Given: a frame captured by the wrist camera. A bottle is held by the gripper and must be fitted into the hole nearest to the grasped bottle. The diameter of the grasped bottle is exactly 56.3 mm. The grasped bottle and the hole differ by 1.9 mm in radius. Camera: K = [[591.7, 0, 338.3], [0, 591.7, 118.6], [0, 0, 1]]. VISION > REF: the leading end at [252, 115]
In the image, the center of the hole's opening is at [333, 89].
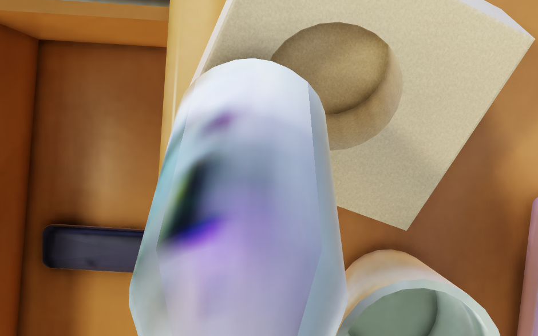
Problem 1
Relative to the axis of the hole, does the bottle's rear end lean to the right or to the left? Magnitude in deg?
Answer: left, 1°
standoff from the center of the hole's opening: 20.0 mm
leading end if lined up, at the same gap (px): [338, 110]
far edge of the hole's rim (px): [336, 150]
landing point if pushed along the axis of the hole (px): [254, 94]
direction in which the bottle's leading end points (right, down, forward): [-0.09, -0.54, 0.84]
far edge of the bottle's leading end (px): [259, 168]
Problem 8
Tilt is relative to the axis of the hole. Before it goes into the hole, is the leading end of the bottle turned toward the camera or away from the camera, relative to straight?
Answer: toward
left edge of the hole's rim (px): [262, 95]
